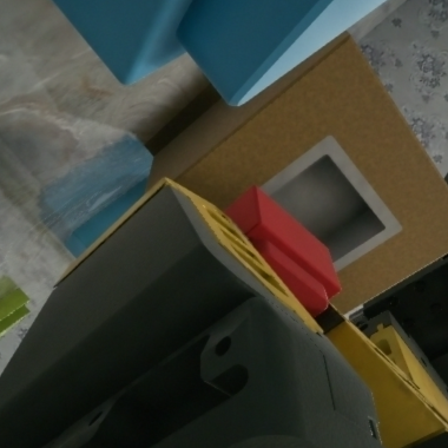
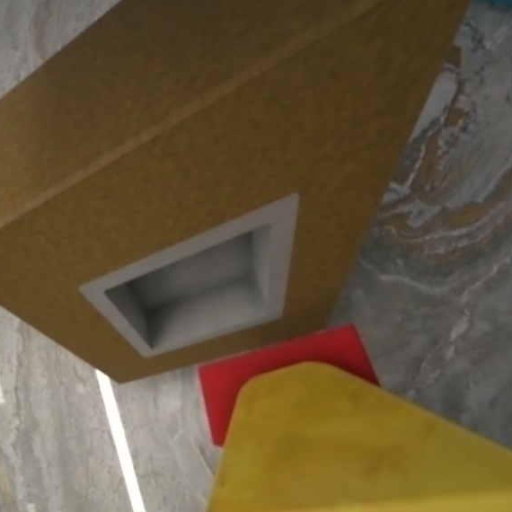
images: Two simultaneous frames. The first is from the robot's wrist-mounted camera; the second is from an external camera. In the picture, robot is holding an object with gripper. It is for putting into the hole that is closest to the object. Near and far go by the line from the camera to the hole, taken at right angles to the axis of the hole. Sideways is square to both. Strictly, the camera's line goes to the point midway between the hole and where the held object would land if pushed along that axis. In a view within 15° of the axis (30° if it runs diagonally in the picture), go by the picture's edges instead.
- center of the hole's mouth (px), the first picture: (312, 224)
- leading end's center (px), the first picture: (253, 252)
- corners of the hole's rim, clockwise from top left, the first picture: (235, 220), (326, 152), (386, 228), (301, 283)
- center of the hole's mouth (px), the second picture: (194, 304)
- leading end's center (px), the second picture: (271, 368)
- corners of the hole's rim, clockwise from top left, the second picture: (102, 291), (271, 221), (266, 315), (152, 350)
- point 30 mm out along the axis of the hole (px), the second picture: (220, 416)
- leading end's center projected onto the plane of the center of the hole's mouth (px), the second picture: (253, 314)
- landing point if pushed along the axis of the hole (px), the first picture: (250, 220)
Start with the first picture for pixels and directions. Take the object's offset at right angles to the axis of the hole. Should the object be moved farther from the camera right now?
Yes
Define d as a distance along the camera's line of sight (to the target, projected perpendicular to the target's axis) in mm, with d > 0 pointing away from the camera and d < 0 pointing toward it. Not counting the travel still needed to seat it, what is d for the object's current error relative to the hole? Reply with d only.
-6
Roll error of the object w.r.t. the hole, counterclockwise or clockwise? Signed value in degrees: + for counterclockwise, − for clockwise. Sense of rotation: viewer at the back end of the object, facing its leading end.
5.2
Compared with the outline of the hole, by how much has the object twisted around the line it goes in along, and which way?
Anticlockwise, 5.2°.
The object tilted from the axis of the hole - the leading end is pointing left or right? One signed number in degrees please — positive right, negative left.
-0.8
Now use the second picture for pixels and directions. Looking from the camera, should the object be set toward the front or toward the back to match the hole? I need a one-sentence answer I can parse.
It should be set toward the front.
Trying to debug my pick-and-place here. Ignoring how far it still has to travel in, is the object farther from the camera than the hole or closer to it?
Farther
